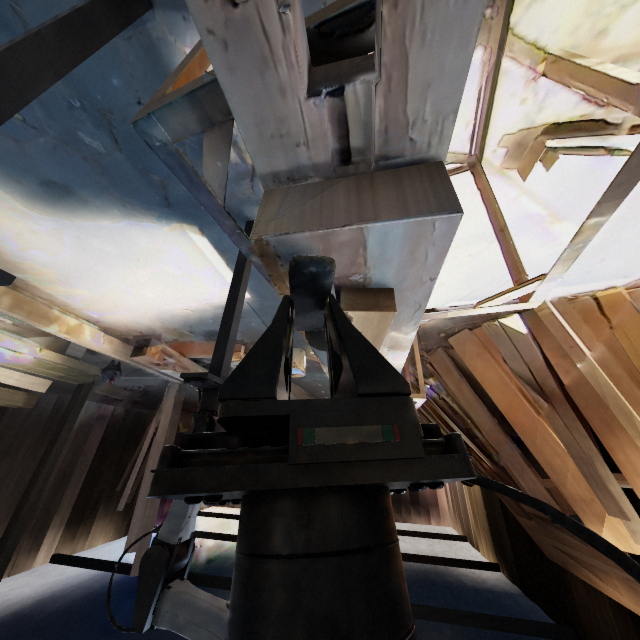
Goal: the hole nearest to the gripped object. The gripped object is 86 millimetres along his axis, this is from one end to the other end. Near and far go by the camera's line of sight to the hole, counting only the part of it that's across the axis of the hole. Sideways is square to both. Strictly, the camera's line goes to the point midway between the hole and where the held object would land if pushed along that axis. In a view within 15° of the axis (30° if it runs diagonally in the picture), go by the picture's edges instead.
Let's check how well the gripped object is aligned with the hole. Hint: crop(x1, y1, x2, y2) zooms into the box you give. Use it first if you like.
crop(200, 220, 380, 400)
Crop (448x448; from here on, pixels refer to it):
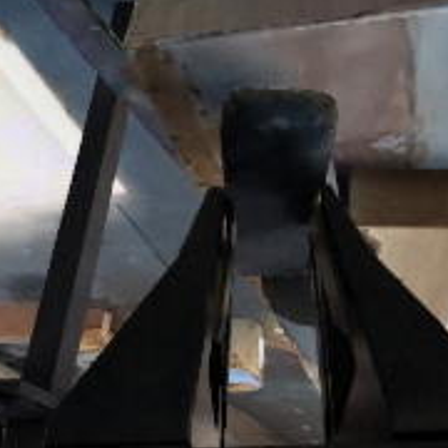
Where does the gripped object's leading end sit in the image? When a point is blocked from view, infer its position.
(269, 274)
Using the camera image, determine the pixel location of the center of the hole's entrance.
(318, 270)
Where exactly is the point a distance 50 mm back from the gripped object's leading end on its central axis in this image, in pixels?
(274, 188)
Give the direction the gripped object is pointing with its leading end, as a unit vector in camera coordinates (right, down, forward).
[-0.07, 0.46, 0.89]
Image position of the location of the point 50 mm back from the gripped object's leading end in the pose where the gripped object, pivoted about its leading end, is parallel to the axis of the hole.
(215, 188)
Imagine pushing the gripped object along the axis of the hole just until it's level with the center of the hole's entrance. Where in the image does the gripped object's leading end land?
(272, 280)
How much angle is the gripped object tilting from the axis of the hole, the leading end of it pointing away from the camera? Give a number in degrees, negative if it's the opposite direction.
8
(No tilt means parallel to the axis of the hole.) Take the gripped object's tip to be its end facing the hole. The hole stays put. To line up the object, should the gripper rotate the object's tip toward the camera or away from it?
Rotate the tip 8° toward the camera.
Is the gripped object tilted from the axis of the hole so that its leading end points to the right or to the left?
left
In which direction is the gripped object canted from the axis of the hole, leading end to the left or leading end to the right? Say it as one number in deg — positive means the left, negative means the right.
15
